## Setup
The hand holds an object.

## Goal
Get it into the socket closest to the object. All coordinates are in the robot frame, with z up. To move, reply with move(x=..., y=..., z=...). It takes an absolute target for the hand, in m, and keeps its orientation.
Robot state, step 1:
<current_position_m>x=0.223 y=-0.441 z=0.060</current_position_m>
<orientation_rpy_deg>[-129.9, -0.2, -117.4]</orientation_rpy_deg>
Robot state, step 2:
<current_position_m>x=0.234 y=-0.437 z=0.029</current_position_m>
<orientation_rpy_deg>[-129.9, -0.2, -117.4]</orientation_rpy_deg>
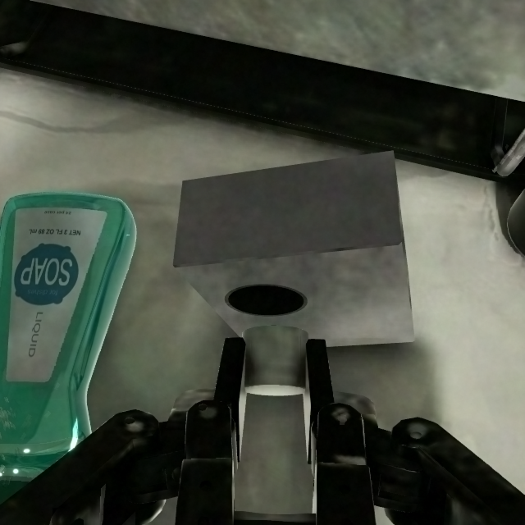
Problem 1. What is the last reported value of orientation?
[-129.9, -0.2, -117.4]
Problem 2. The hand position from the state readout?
x=0.234 y=-0.437 z=0.029
